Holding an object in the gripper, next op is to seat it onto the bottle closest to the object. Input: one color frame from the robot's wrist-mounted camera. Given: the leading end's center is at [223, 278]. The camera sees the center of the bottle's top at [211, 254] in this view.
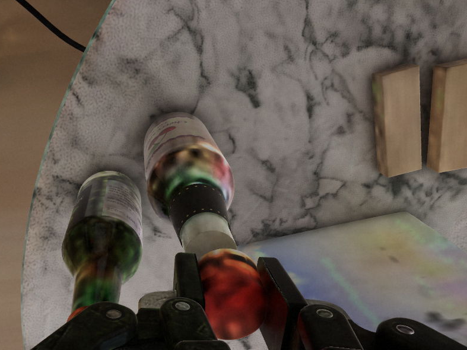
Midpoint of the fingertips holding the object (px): [222, 278]
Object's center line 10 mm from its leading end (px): [227, 293]
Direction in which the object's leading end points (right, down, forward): [0.04, -0.41, 0.91]
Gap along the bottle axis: 20.0 mm
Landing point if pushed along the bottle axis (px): [215, 252]
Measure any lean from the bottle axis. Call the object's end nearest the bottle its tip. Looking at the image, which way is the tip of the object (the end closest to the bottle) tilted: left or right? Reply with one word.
right
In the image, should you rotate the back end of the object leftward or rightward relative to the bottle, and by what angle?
Rightward, 2°
